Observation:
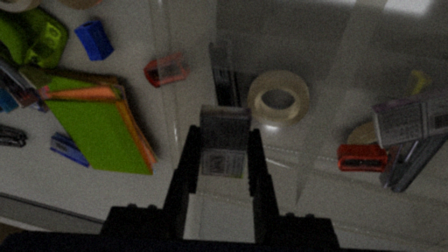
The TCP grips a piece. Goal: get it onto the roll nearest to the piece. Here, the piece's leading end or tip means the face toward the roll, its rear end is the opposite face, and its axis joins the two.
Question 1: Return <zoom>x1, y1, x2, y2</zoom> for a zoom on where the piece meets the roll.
<zoom>120, 20, 340, 240</zoom>
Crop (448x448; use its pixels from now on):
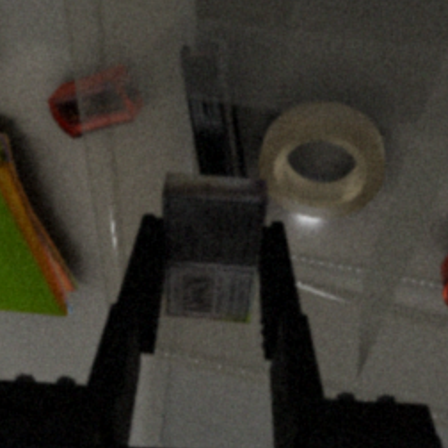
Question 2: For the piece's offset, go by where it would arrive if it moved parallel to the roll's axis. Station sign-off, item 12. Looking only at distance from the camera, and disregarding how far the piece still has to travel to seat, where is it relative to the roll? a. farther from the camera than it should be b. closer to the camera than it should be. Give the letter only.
b
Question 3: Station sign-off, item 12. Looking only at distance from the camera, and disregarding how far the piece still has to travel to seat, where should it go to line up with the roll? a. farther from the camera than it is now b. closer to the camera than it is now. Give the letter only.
a
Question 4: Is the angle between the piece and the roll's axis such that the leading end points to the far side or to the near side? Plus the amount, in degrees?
Far side, 4 degrees
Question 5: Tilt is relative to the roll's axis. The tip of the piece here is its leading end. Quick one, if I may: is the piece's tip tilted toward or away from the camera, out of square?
Away
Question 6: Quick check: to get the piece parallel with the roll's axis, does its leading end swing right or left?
Right
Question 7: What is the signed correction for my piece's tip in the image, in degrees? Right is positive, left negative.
9°
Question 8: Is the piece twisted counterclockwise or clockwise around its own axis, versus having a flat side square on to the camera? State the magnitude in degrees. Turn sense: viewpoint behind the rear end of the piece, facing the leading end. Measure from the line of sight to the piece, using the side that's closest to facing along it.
Counterclockwise, 1 degree
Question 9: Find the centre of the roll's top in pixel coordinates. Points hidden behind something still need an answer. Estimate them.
(319, 173)
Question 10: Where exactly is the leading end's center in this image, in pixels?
(212, 242)
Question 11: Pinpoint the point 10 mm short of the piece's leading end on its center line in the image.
(210, 264)
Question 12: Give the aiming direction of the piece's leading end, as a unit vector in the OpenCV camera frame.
[0.07, -0.64, 0.77]
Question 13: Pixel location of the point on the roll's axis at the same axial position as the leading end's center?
(307, 267)
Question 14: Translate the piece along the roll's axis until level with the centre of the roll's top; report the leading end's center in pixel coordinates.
(240, 153)
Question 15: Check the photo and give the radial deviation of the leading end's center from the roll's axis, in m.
0.0307 m
